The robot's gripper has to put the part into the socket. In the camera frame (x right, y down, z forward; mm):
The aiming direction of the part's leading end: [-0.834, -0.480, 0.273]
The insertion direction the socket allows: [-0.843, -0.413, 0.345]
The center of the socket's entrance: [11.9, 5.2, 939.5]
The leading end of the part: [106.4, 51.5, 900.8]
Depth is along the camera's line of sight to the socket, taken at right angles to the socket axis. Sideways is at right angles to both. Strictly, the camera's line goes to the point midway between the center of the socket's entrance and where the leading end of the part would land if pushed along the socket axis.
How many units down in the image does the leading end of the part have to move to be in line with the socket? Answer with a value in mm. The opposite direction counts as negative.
-0.1

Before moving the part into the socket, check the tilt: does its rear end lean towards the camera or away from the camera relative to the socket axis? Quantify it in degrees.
4° away

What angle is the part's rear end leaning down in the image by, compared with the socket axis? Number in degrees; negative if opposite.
4
